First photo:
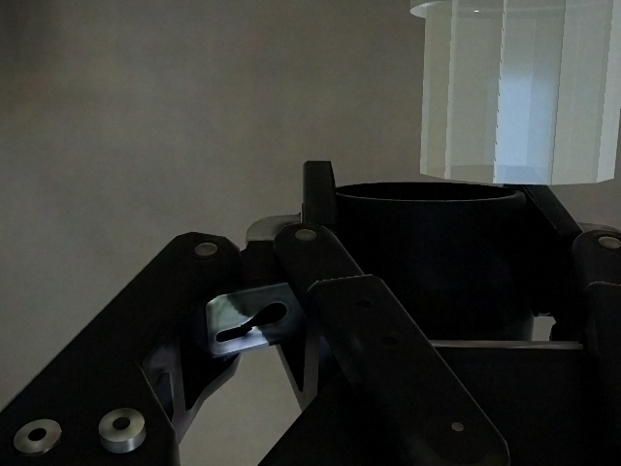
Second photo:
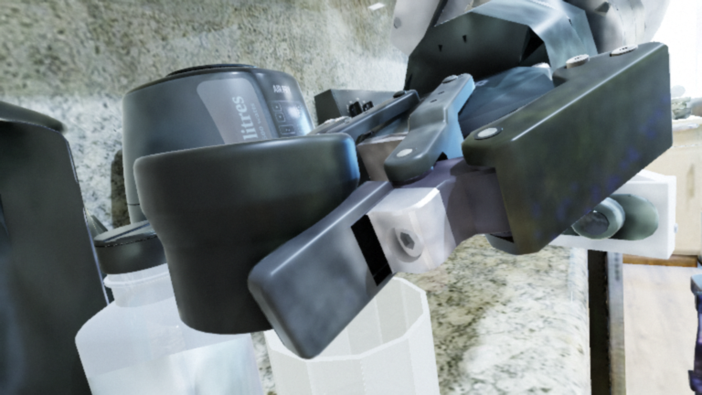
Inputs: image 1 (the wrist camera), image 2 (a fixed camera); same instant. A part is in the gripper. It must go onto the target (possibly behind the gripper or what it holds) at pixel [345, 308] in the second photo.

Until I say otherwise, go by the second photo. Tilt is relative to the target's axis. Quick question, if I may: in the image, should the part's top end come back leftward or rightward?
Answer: It should come back 2.0° leftward.
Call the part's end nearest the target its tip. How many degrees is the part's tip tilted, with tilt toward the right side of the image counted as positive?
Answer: -2.0°
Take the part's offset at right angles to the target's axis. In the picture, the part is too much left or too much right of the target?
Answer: Too much left
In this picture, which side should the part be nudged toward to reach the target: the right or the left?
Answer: It should be nudged toward the right.
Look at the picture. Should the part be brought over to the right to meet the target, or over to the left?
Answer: right
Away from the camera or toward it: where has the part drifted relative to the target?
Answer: Away from it
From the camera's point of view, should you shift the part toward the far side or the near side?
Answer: The near side
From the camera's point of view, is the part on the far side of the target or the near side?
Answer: The far side
